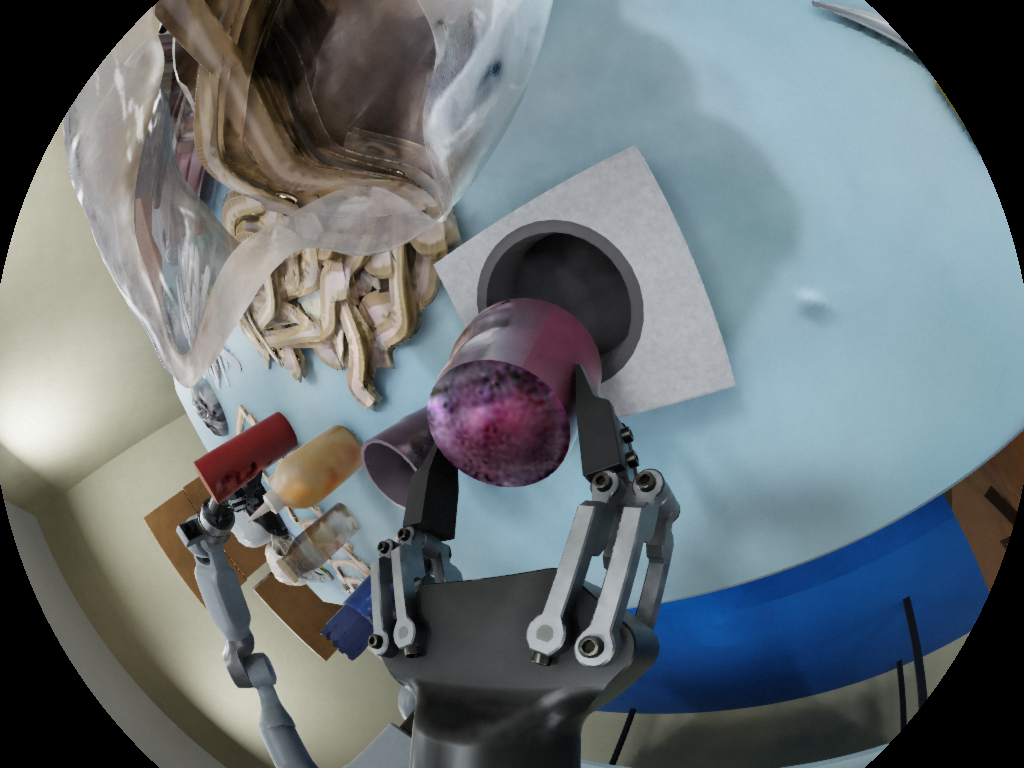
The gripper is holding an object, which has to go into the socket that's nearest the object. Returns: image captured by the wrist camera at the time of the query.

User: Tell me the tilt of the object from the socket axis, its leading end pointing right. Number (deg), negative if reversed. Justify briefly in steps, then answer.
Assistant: Leading end at [526, 371]
50 mm back along its center line: [502, 416]
If it were straight, that would be at [480, 414]
The difference has a component of 21.3 px right
At about 2.07 px/mm, that's 21.3 / 2.07 = 10.3 mm
Its back end leans asin(10.3 / 50) = 12° that way, so its leading end points left
=> -12

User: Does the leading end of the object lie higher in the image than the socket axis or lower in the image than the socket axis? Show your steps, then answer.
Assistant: Leading end at [526, 371], socket at [553, 309]
Gap along the axis ≈ 15.9 mm
Pushed straight in, it lands at [537, 361]
Its miss has a component of 54.0 px down in the image
Scale that way ≈ 1.66 px/mm
Offset = 54.0 / 1.66 = 32.5 mm
=> lower

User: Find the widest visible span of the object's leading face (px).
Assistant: 148

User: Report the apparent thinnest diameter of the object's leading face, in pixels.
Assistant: 132

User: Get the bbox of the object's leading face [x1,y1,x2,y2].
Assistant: [457, 298, 601, 434]

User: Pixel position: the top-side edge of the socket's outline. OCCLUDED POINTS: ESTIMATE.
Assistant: [556, 232]

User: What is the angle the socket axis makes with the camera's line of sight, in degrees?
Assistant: 24

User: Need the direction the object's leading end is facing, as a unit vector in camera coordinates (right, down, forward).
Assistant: [0.25, -0.42, 0.87]
